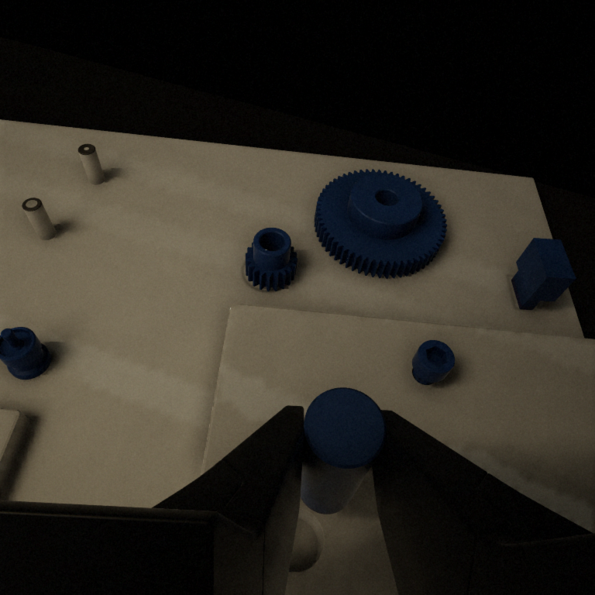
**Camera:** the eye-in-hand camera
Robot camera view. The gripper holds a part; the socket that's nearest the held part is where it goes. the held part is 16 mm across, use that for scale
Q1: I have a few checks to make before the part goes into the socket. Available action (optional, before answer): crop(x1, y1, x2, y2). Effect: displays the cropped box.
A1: crop(220, 345, 470, 595)
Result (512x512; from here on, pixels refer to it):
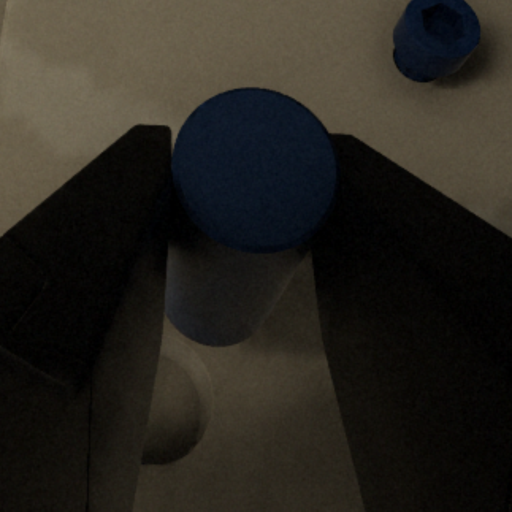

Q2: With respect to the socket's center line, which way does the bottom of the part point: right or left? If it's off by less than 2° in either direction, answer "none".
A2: Right

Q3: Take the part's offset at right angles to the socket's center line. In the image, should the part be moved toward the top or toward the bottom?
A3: Bottom

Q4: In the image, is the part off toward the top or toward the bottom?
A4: Top

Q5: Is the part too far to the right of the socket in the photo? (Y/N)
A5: Y

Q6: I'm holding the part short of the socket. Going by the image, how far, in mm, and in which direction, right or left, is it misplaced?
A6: 7.0 mm, right

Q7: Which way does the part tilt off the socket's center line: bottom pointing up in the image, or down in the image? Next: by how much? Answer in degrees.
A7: Up, 1°

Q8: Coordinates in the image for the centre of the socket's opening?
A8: (154, 397)

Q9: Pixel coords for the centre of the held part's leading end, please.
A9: (215, 283)

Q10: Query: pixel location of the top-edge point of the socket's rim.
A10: (154, 334)

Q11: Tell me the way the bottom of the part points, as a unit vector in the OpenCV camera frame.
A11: [-0.03, 0.55, 0.83]

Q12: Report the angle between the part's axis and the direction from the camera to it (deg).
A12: 13°

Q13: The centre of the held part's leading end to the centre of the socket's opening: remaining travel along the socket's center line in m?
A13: Hard to tell from nearly end-on: about 0.0030 to 0.0200 m. A look from the side would help.

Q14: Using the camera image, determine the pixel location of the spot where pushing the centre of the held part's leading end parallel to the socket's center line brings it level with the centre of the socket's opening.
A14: (200, 313)

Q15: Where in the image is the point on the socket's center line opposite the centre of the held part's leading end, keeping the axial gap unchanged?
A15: (164, 376)
